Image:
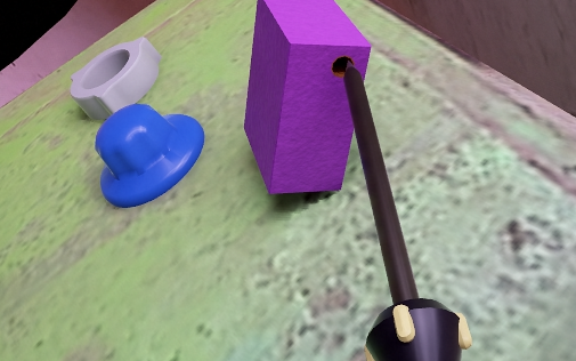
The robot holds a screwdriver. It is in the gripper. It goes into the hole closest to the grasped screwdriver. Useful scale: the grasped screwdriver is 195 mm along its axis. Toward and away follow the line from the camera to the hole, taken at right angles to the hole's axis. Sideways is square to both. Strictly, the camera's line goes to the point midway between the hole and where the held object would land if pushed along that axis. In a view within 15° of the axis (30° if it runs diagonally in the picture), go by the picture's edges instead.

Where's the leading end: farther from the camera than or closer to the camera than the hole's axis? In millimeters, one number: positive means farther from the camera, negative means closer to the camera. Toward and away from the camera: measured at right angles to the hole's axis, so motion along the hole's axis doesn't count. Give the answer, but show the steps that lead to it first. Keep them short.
Leading end at (348, 59), hole at (342, 66)
Gap along the axis ≈ 3.7 mm
Pushed straight in, it lands at (344, 54)
Its miss has a component of 8.7 px closer to the camera
Scale that way ≈ 2.61 px/mm
Offset = 8.7 / 2.61 = 3.3 mm
So: -3.3
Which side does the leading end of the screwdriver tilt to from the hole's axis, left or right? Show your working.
Leading end at (348, 59)
50 mm back along its center line: (373, 167)
If it were straight, that would be at (409, 142)
The difference has a component of 43.2 px left
At about 3.79 px/mm, that's 43.2 / 3.79 = 11.4 mm
Its rear end leans asin(11.4 / 50) = 13° that way, so its leading end points right
So: right
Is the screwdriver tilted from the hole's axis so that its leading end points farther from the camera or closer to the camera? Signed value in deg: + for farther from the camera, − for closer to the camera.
-1
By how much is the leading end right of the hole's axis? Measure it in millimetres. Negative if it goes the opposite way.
2.7
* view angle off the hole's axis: 33°
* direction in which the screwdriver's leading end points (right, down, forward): [-0.15, -0.69, 0.71]
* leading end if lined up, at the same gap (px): (346, 71)
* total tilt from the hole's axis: 13°
